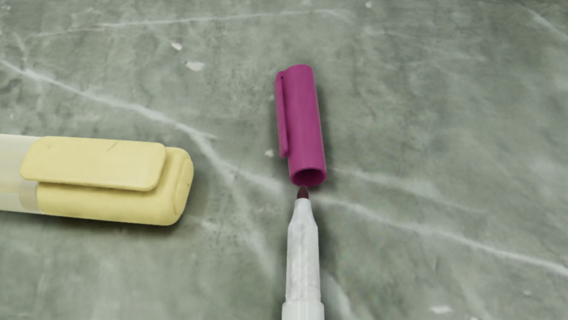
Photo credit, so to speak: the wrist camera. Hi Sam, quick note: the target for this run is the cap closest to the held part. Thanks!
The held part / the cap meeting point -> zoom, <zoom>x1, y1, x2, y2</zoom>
<zoom>220, 140, 370, 290</zoom>
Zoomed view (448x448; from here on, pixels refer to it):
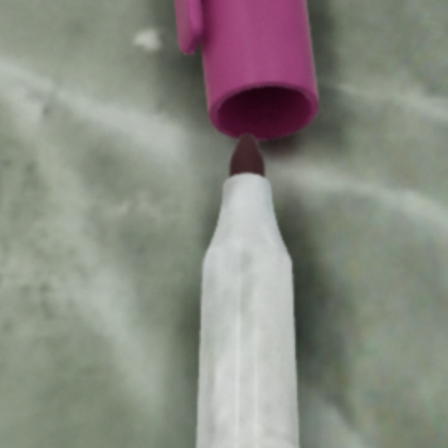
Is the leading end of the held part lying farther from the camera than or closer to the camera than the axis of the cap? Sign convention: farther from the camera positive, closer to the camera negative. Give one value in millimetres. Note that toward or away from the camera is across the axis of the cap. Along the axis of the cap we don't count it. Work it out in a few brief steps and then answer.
Leading end at x=247, y=135, cap at x=264, y=112
Gap along the axis ≈ 4.5 mm
Pushed straight in, it lands at x=242, y=95
Its miss has a component of 19.5 px closer to the camera
Scale that way ≈ 5.55 px/mm
Offset = 19.5 / 5.55 = 3.5 mm
Answer: -3.5
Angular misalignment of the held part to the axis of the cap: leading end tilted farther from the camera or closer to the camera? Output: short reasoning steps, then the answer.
Leading end at x=247, y=135
20 mm back along its center line: x=247, y=326
If it were straight, that would be at x=268, y=332
The difference has a component of 6.3 px closer to the camera
At about 4.79 px/mm, that's 6.3 / 4.79 = 1.3 mm
Its rear end leans asin(1.3 / 20) = 4° that way, so its leading end points farther from the camera
Answer: Farther
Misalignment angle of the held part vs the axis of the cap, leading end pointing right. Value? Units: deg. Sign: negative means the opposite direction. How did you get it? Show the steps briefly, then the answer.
Leading end at x=247, y=135
20 mm back along its center line: x=247, y=326
If it were straight, that would be at x=268, y=332
The difference has a component of 20.1 px left
At about 11.6 px/mm, that's 20.1 / 11.6 = 1.7 mm
Its rear end leans asin(1.7 / 20) = 5° that way, so its leading end points right
Answer: 5
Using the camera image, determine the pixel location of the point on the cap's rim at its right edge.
x=312, y=107
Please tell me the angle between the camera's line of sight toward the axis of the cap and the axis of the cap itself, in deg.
58
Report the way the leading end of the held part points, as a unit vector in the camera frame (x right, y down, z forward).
[0.02, -0.79, 0.61]
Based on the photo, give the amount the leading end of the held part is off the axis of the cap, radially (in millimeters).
4.0
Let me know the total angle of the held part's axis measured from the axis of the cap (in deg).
6
